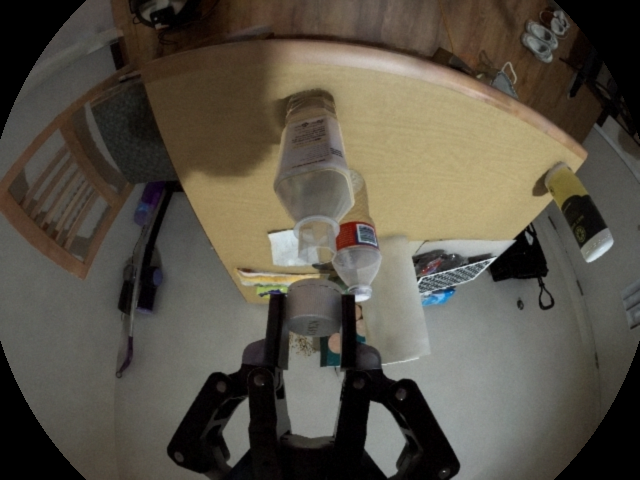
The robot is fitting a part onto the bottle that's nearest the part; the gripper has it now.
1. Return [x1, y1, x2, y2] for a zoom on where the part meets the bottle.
[190, 180, 380, 370]
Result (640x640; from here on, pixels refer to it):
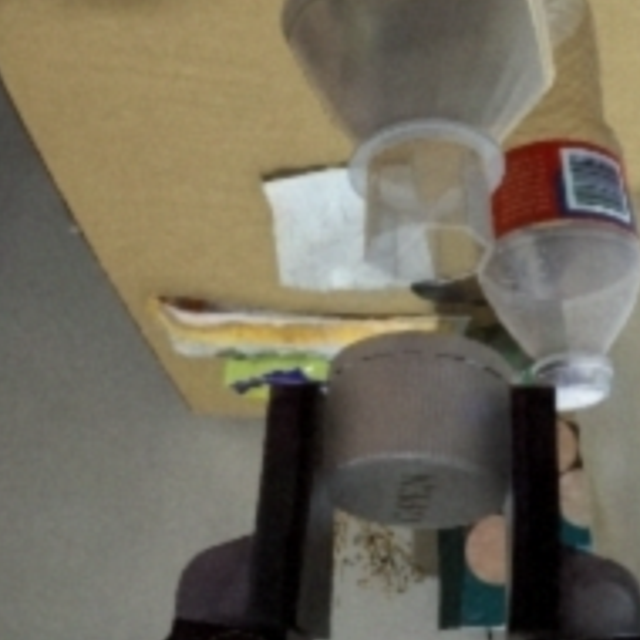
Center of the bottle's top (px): (429, 255)
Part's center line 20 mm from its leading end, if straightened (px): (424, 498)

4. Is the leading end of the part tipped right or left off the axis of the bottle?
Right

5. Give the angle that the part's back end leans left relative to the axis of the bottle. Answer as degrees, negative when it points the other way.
4
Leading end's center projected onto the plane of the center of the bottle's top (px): (417, 228)

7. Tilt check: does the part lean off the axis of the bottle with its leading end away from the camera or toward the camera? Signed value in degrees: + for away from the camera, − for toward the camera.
10

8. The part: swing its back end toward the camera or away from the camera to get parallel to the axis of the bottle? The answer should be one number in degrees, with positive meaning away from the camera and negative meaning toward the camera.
10
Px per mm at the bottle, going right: 5.1
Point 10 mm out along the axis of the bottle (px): (430, 301)
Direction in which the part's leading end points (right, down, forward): [0.04, -0.73, 0.68]
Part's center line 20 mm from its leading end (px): (414, 492)

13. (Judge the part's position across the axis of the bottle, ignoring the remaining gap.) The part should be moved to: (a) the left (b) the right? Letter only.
b

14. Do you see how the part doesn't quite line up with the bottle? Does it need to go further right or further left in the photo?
It needs to go further right.
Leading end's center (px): (420, 381)
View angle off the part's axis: 60 degrees
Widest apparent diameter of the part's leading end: 187 px
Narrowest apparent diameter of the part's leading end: 92 px
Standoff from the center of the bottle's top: 29.6 mm

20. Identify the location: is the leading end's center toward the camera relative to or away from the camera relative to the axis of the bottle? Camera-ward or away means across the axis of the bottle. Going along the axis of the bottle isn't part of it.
Toward

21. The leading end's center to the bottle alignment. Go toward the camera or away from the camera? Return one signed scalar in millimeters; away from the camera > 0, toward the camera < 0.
10.3
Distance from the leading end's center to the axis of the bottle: 10.6 mm
